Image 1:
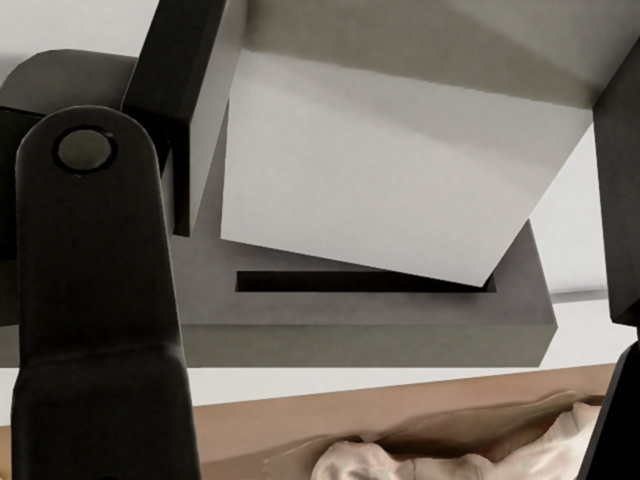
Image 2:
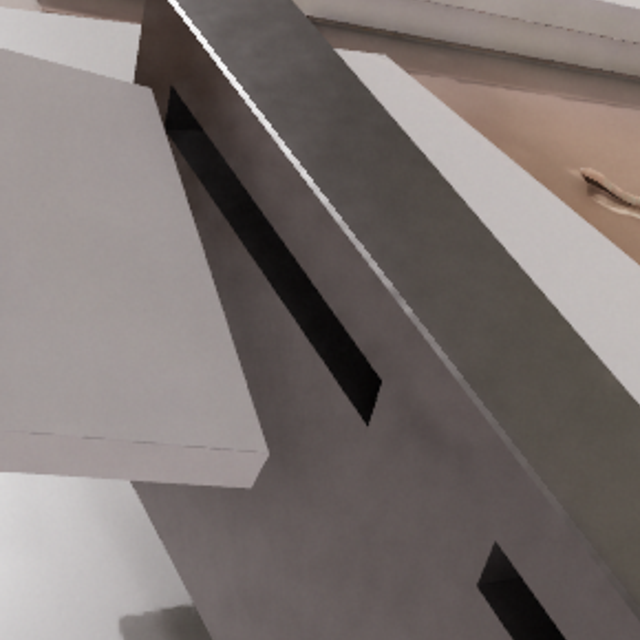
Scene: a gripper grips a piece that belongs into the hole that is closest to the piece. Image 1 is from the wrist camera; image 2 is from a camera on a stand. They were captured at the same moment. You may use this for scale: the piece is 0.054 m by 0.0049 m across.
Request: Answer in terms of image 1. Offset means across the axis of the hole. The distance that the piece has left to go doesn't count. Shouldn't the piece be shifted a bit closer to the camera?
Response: Yes
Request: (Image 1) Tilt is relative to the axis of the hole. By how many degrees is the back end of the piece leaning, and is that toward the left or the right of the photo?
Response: 8°, toward the right.
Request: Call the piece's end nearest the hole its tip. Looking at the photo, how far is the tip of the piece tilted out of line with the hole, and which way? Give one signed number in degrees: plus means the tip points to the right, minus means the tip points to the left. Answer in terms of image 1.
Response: -8°
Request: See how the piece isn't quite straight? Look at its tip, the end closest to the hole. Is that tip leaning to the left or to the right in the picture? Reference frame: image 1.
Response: Left
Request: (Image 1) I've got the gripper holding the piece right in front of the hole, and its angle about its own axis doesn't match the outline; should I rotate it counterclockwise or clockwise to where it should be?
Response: Rotate it 8° counterclockwise.
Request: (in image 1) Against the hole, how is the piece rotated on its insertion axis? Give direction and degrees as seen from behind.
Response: Clockwise 8°
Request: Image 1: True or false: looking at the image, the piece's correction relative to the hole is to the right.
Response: True
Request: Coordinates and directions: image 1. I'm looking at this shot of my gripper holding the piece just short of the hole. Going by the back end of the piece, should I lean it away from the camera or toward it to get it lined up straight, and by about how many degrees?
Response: Away from the camera, 7°
